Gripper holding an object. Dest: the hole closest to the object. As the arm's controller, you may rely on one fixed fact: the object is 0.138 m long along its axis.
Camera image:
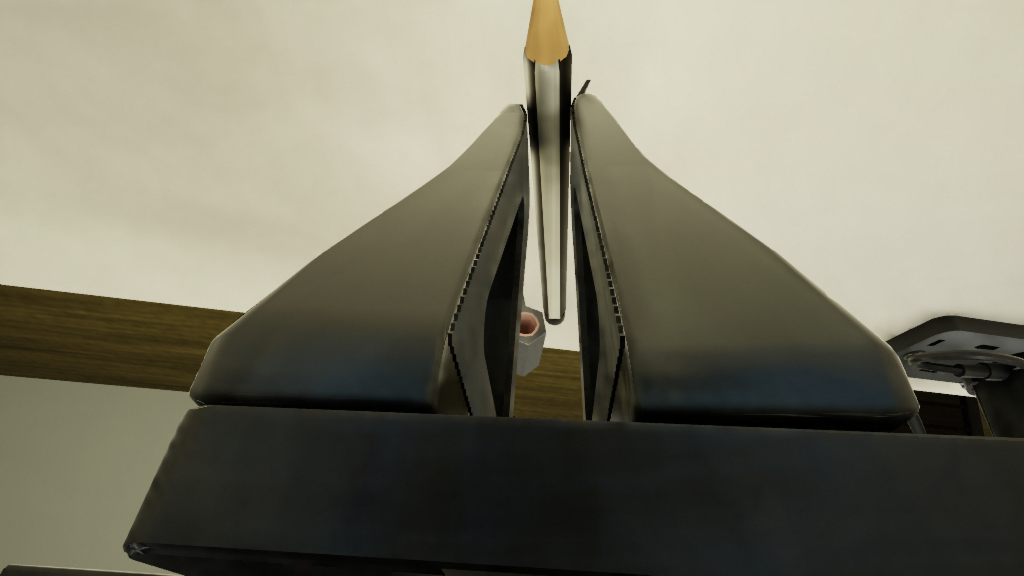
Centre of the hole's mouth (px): [525, 324]
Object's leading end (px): [554, 316]
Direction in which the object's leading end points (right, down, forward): [0.08, 0.40, 0.91]
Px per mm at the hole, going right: 2.7
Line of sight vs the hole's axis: 26.3 degrees
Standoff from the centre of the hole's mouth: 2 mm
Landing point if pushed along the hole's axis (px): [554, 319]

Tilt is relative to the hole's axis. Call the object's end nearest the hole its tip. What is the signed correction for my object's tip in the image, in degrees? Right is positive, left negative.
-5.8°

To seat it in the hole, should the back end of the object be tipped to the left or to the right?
right

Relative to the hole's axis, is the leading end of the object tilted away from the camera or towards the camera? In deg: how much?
Away, 7.3 degrees

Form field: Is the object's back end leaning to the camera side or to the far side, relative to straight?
The back end leans 7.3° to the camera side.

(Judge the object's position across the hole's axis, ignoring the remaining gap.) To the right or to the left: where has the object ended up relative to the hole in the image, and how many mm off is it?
To the right, 10 mm

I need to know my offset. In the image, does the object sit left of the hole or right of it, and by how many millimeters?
Right of it, 10 mm

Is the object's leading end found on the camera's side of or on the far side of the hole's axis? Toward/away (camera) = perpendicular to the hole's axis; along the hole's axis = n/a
Far side

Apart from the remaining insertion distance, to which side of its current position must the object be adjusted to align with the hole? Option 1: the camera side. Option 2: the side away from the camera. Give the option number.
1
